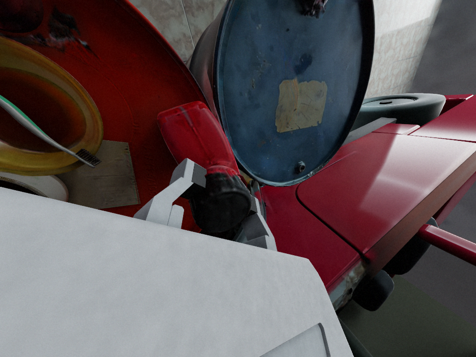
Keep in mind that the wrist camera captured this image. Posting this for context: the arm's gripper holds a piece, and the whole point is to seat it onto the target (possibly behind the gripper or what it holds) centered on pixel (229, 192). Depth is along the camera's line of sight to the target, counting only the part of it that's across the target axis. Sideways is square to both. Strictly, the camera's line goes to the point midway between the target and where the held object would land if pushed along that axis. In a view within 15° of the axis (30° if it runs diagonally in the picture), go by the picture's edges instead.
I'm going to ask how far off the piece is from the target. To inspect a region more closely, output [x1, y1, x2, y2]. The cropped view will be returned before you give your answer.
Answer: [140, 100, 260, 220]
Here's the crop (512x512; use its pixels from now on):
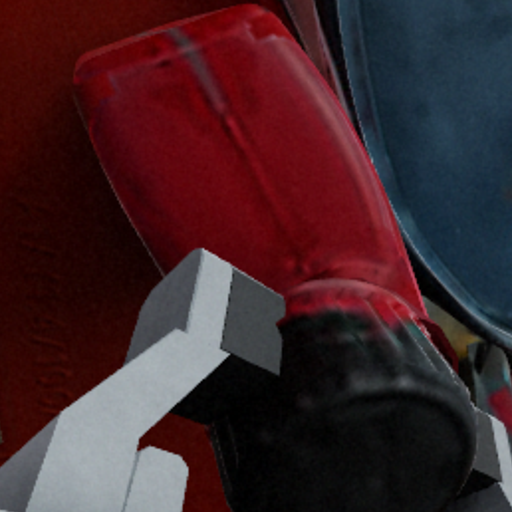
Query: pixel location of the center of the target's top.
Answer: [381, 396]
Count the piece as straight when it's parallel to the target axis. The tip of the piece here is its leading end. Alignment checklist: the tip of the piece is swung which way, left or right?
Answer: right
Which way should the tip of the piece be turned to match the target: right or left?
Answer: Left
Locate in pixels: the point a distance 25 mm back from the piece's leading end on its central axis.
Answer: [364, 471]
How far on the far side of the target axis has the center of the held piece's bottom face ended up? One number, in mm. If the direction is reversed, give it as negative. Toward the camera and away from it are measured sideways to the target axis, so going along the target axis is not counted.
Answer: -14.7
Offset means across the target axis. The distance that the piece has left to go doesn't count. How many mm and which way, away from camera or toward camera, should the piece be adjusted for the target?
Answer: 14.7 mm away from the camera.
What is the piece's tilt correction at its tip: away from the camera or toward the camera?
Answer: The tip needs 3° away from the camera.
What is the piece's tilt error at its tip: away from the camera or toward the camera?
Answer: The tip is off by 3° toward the camera.
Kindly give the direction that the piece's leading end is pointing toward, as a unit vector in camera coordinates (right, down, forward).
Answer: [-0.39, -0.48, 0.79]
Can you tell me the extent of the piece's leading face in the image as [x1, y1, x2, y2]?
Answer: [200, 279, 428, 476]
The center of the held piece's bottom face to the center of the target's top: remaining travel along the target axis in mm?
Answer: 4.6 mm
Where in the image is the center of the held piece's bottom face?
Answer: [322, 385]
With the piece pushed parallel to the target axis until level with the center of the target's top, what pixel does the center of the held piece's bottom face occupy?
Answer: [315, 375]
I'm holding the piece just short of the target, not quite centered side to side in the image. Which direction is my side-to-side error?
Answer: Leftward.
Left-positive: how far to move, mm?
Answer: -7.9 mm
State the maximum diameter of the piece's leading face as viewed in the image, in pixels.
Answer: 238 px
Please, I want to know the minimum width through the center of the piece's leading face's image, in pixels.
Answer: 187 px
